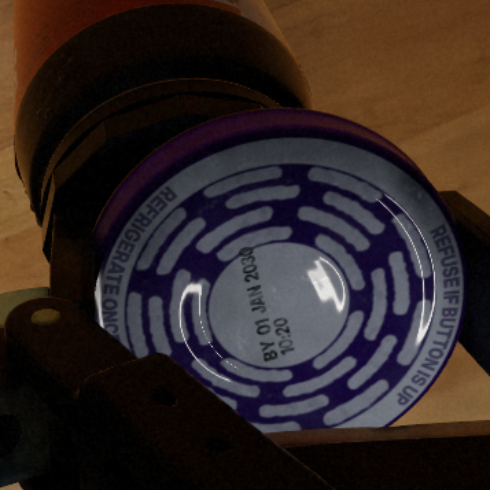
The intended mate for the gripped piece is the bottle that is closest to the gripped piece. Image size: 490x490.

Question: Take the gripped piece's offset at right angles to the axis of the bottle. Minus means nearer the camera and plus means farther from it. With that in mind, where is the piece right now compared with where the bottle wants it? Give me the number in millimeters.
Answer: -1.8 mm
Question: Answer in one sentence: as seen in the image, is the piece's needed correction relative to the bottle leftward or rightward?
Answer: Its needed correction is leftward.
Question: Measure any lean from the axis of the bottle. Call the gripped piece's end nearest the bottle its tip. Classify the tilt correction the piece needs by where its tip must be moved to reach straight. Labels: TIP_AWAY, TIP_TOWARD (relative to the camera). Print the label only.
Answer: TIP_TOWARD
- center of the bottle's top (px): (190, 237)
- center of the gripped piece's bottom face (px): (266, 281)
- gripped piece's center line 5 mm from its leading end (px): (273, 296)
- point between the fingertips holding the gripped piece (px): (244, 234)
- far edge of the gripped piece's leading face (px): (313, 428)
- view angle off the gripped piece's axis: 32.8 degrees
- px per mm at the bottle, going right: 4.9
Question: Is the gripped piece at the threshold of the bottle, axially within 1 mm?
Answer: no
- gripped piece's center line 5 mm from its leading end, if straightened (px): (273, 302)
